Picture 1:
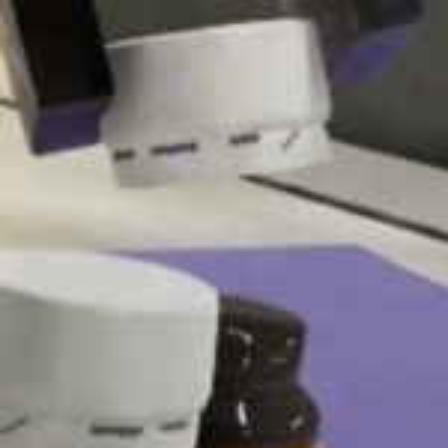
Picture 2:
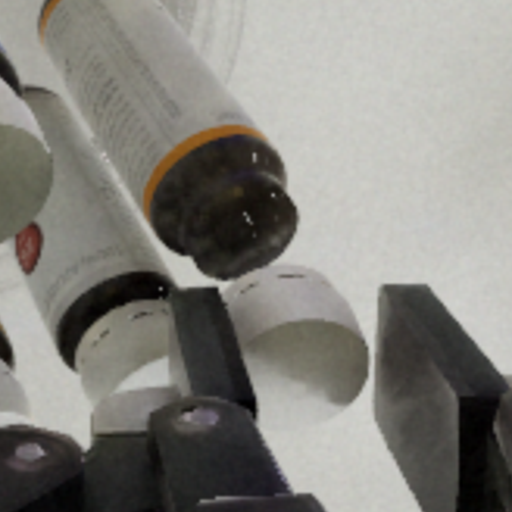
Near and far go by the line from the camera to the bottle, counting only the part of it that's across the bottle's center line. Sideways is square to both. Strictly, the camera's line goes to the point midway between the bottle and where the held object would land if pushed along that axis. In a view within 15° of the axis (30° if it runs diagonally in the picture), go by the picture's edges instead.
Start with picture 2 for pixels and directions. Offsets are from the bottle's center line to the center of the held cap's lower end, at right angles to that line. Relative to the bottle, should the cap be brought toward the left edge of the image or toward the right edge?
It should be brought toward the right edge.
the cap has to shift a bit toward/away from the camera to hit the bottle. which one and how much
toward, 2.2 mm
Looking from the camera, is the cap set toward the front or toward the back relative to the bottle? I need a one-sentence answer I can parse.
It is set toward the back.
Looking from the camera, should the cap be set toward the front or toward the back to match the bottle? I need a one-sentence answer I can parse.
It should be set toward the front.
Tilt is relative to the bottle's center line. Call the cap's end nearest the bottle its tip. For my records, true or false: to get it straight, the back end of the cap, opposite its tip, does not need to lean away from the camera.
False
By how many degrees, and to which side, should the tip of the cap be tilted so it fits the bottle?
7.9° to the left
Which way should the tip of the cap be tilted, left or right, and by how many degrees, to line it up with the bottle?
Left, 7.9 degrees
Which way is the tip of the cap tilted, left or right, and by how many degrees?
Right, 7.9 degrees
